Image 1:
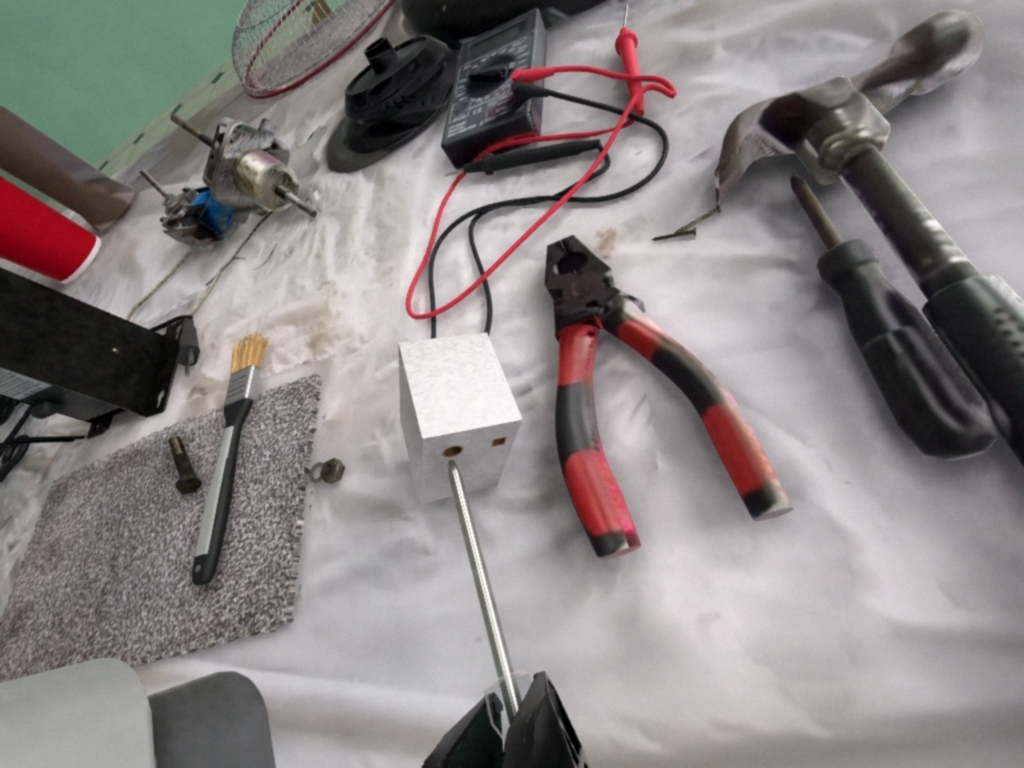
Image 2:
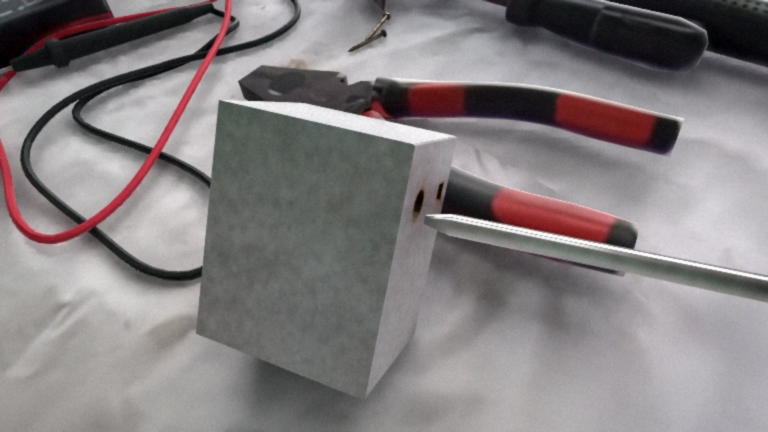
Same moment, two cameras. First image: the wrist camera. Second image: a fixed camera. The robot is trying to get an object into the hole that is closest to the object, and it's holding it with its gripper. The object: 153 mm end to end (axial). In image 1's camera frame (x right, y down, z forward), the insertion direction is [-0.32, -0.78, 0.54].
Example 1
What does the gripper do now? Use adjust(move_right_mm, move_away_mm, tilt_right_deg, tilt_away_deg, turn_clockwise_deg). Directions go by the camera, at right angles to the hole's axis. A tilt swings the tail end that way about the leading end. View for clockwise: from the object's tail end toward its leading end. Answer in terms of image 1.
adjust(1.7, -2.5, 1, 5, 0)
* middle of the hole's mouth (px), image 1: (452, 451)
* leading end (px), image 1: (451, 461)
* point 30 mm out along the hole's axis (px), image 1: (473, 522)
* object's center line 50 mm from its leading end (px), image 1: (484, 589)
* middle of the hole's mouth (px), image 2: (418, 204)
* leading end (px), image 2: (425, 219)
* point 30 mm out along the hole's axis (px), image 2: (549, 238)
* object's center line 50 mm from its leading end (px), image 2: (666, 268)
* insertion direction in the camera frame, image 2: [-0.92, -0.25, 0.30]
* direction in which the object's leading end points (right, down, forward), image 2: [-0.92, -0.19, 0.35]
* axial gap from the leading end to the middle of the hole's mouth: 2.7 mm
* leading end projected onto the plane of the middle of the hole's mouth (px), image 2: (414, 216)
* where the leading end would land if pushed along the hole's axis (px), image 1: (449, 455)
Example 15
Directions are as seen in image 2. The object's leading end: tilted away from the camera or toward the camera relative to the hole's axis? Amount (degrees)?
away, 3 degrees
